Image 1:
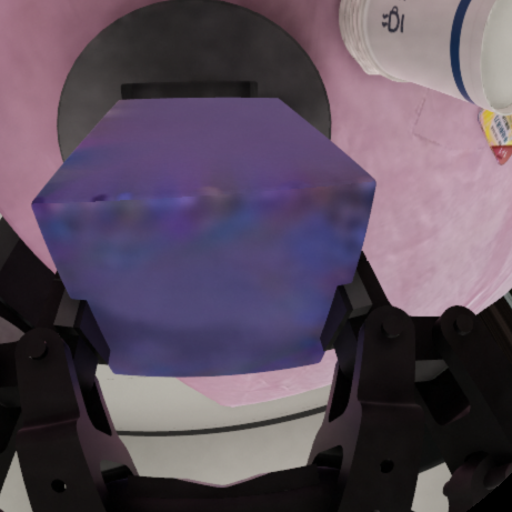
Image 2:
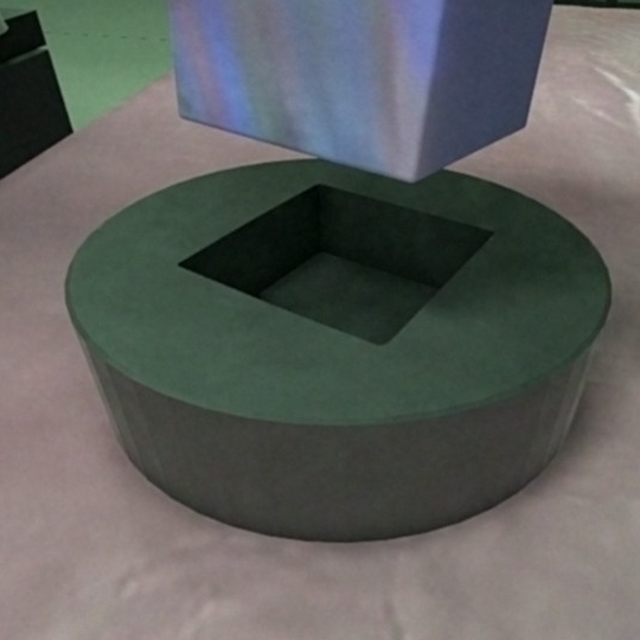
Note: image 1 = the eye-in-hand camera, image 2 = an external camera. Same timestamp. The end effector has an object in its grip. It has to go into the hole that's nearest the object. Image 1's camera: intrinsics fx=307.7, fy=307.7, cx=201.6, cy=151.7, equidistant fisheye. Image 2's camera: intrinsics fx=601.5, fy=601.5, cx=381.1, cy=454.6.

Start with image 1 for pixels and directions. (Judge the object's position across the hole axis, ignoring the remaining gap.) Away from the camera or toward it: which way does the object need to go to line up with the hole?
away
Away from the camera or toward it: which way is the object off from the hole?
toward
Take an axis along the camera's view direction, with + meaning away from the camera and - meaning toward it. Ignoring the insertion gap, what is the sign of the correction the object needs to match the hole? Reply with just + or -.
+
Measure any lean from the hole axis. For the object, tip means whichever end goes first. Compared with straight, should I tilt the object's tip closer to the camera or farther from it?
Closer to the camera.
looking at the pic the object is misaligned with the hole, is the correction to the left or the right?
to the left
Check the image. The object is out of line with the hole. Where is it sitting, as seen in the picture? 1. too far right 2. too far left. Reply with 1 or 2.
1
